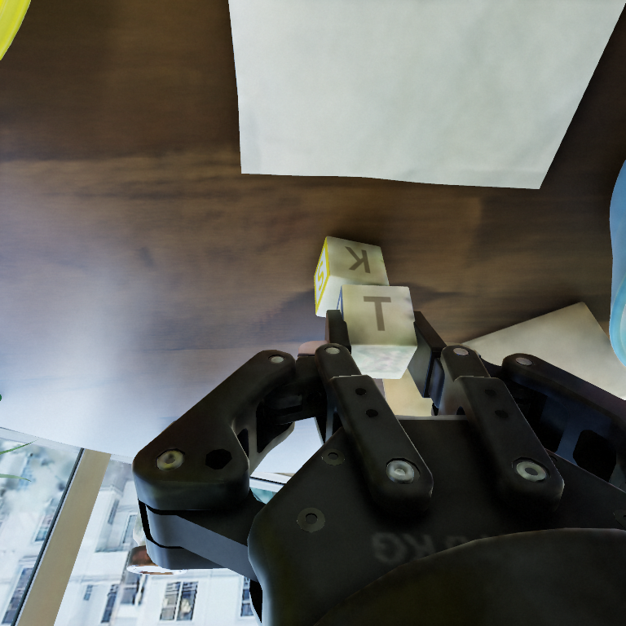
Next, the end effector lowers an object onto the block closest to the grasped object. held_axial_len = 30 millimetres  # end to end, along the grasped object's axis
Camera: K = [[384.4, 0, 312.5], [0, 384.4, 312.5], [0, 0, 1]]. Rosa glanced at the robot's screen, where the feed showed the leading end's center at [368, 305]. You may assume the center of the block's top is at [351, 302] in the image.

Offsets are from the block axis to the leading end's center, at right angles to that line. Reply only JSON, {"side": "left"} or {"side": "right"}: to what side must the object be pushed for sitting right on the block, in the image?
{"side": "left"}

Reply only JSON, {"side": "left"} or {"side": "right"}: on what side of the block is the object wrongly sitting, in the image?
{"side": "right"}

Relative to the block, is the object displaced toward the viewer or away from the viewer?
Toward the viewer

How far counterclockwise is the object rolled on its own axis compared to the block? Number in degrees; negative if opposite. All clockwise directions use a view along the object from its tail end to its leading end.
9

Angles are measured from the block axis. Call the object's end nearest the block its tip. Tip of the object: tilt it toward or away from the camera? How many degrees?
Away, 6°

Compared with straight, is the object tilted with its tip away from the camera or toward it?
It's tilted with its tip toward the camera.

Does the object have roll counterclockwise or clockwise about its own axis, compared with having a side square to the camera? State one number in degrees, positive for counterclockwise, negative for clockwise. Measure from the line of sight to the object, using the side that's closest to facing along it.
-15

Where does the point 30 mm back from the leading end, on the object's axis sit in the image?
[375, 362]

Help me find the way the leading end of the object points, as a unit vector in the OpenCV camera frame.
[-0.01, -0.81, 0.58]

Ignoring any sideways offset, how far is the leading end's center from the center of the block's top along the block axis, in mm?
5.2 mm

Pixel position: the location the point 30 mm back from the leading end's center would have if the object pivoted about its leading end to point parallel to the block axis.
[376, 358]

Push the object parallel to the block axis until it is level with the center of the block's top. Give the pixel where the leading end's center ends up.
[367, 297]
